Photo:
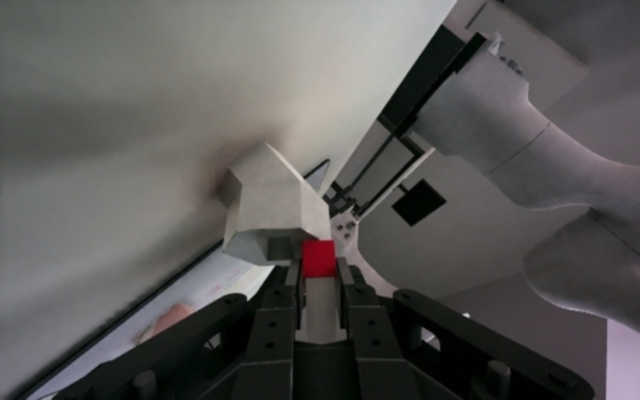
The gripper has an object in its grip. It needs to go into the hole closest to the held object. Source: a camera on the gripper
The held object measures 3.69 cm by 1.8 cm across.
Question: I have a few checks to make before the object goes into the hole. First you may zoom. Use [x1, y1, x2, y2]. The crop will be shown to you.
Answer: [200, 170, 420, 390]
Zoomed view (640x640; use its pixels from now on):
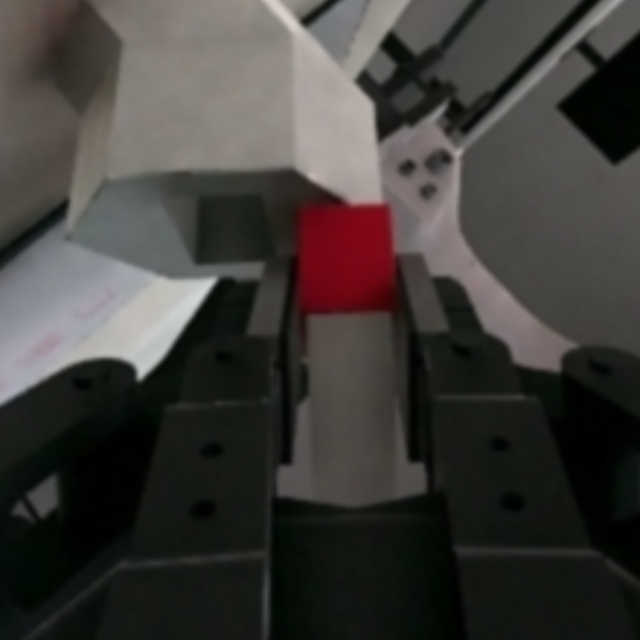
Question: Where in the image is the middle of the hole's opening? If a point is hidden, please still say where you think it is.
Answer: (224, 232)
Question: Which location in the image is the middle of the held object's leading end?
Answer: (341, 238)
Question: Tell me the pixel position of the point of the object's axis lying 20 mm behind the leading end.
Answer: (345, 334)
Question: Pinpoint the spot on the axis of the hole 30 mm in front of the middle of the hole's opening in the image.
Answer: (220, 383)
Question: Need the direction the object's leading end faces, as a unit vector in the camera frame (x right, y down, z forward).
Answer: [-0.04, -0.85, 0.53]
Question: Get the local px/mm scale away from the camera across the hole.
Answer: 1.8
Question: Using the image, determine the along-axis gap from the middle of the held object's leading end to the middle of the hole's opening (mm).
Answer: 1.4
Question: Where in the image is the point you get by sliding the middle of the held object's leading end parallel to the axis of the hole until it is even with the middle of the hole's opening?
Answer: (341, 232)
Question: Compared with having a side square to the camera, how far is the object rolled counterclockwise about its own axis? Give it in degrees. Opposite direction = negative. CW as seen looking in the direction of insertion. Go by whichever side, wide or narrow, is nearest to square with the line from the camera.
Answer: -2
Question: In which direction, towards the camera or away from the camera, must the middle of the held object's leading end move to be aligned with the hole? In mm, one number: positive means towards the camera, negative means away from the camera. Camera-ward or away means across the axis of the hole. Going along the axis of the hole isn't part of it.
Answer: 1.7
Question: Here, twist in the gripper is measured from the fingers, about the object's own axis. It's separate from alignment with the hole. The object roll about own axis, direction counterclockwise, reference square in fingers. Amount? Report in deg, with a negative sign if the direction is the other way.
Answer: -1
